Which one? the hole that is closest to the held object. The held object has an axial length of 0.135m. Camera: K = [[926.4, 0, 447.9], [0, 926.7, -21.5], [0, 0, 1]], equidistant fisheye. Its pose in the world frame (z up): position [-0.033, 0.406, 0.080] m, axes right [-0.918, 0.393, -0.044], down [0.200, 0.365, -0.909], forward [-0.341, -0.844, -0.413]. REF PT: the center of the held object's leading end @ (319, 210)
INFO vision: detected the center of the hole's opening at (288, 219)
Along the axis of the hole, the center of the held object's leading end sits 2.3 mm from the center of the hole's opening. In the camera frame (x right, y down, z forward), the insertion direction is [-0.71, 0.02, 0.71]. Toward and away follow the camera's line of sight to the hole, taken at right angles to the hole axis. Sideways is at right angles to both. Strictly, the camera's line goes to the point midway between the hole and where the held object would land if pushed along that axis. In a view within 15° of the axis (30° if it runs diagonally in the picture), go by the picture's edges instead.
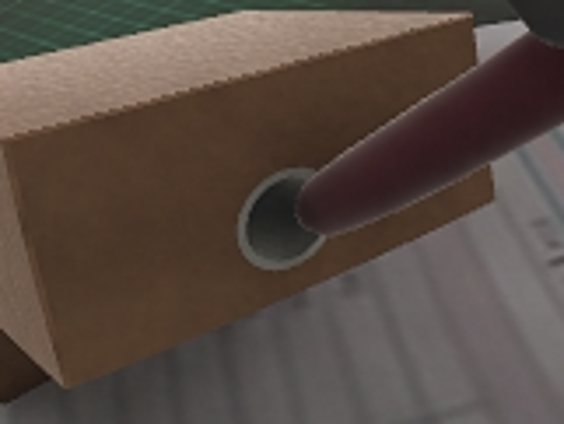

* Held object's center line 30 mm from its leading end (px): (476, 118)
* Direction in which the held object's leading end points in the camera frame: [-0.51, 0.43, 0.74]
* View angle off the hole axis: 37 degrees
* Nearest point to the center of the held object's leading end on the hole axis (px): (301, 223)
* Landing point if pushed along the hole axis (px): (306, 206)
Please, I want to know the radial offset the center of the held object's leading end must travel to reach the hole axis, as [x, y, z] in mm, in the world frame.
[2.3, 1.1, -0.1]
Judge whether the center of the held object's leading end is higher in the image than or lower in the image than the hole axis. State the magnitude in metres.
Higher, 0.0018 m
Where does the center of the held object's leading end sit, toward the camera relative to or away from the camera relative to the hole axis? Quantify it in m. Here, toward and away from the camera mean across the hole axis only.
Away, 0.0018 m
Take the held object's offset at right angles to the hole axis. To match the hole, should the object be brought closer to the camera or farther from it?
Closer
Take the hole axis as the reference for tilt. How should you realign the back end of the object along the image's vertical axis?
Tilt it down
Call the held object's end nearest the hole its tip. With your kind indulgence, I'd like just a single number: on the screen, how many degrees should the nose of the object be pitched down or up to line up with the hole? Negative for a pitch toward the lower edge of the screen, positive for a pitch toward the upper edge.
+19°
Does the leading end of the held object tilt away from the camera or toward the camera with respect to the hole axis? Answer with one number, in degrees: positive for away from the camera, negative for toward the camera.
19
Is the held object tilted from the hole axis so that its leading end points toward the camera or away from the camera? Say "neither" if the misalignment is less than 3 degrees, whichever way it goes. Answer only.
Away
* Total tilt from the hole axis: 27 degrees
